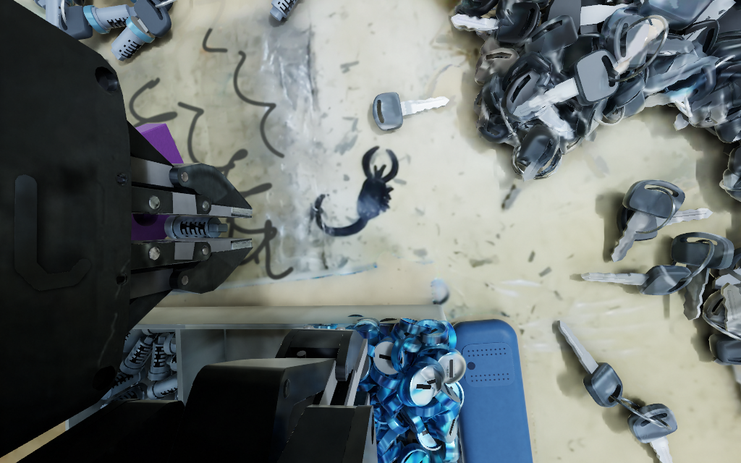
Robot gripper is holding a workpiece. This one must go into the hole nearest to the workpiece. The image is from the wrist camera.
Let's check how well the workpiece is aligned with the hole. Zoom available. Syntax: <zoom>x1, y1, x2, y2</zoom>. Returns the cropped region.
<zoom>90, 140, 280, 330</zoom>
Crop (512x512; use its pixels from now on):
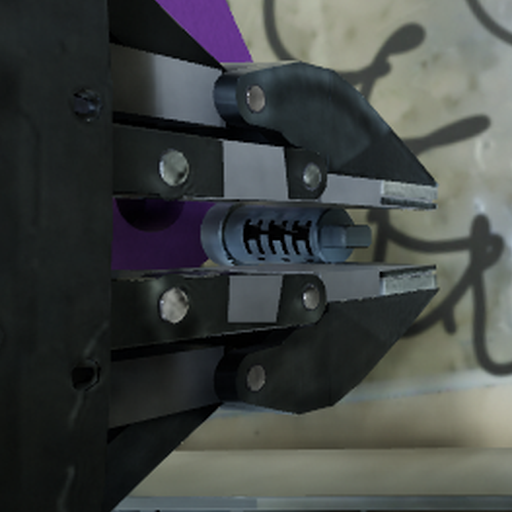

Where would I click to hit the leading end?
(228, 233)

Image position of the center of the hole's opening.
(151, 193)

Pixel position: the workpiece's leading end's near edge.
(198, 233)

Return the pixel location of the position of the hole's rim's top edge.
(152, 154)

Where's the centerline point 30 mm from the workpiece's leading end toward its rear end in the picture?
(354, 236)

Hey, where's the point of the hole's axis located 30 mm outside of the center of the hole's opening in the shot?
(274, 196)

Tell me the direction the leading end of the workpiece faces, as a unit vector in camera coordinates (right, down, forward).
[-0.99, -0.02, 0.16]

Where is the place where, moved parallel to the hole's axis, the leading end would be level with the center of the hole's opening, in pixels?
(132, 230)

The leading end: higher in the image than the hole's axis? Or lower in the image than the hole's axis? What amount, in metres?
Lower, 0.008 m

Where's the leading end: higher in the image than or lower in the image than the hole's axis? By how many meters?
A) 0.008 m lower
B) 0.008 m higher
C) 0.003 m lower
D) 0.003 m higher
A

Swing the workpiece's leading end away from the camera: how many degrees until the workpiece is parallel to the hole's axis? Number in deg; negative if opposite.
-2

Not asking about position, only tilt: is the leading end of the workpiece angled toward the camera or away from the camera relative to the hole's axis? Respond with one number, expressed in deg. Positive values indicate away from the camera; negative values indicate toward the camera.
2

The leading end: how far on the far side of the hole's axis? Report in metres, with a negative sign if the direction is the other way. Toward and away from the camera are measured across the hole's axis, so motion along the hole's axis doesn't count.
-0.005

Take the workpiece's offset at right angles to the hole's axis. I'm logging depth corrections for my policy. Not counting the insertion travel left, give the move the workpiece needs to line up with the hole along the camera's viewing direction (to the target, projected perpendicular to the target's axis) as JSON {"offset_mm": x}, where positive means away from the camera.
{"offset_mm": 5}
